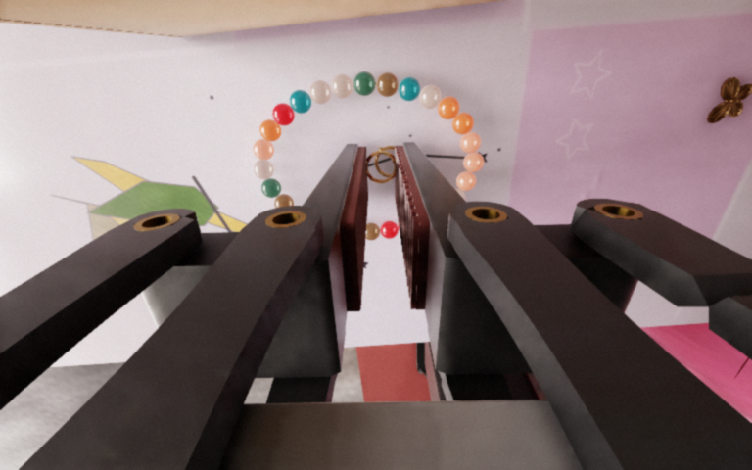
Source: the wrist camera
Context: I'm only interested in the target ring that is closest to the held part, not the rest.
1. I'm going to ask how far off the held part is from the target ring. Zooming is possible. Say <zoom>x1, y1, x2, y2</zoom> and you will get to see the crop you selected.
<zoom>330, 120, 430, 220</zoom>
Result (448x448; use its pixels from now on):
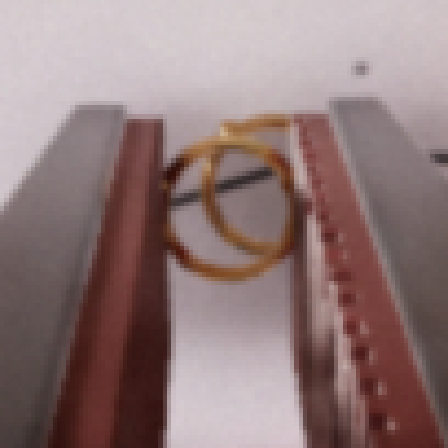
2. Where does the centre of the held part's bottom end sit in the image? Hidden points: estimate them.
[233, 204]
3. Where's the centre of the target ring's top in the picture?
[269, 186]
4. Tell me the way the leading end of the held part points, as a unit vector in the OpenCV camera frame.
[0.00, -0.46, 0.89]
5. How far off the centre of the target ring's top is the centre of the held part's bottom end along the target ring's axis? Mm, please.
3.5 mm
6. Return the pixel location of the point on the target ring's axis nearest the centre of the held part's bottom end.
[271, 197]
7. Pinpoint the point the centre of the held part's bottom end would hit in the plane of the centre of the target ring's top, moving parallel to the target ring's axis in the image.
[232, 193]
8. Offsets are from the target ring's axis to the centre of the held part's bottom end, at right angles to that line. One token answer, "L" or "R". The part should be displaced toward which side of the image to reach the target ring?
R
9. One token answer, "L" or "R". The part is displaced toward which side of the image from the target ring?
L
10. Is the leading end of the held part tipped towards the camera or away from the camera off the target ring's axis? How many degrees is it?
away, 2°
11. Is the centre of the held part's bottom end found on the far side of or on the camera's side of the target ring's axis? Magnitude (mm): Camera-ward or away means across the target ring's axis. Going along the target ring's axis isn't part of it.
far side, 0.1 mm
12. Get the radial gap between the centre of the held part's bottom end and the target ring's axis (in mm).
3.3 mm
